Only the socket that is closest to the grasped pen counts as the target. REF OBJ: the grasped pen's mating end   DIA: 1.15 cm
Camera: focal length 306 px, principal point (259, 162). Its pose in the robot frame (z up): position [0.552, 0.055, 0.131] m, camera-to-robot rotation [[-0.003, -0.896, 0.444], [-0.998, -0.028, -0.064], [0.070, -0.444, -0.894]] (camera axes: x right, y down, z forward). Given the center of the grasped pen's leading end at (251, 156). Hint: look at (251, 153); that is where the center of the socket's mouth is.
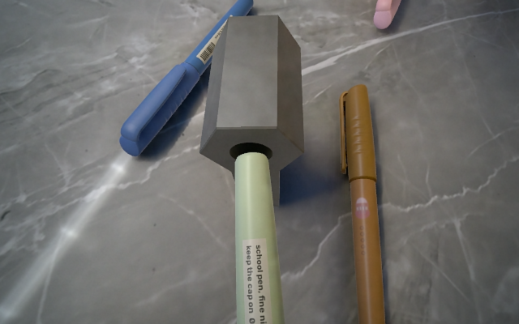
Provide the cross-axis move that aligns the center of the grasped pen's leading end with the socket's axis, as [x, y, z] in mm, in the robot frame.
[0.0, -0.1, -9.9]
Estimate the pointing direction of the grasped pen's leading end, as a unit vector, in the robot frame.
[0.99, 0.07, 0.09]
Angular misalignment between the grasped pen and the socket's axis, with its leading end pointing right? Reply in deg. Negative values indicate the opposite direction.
-6
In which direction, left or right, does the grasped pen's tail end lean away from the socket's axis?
right
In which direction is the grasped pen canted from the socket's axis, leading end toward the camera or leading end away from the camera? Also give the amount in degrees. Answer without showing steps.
toward, 5°
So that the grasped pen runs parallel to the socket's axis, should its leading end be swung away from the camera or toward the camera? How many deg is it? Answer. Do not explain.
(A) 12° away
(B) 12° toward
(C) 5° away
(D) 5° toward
C
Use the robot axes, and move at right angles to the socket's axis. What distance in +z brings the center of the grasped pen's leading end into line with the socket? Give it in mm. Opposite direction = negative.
-10
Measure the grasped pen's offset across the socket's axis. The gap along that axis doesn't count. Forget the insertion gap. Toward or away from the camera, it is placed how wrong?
Too much toward the camera
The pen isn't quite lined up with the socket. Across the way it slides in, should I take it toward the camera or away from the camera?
away
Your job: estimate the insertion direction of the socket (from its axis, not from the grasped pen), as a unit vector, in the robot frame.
[1.00, -0.04, 0.00]
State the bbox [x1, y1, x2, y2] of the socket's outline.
[229, 142, 272, 163]
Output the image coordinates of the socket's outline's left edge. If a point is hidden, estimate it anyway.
(229, 152)
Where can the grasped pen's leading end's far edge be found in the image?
(250, 162)
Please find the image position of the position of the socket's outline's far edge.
(250, 163)
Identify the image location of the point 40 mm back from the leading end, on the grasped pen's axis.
(260, 306)
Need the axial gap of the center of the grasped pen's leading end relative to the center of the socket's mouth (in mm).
6 mm
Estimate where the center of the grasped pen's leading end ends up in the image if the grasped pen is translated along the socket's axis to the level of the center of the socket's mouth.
(252, 138)
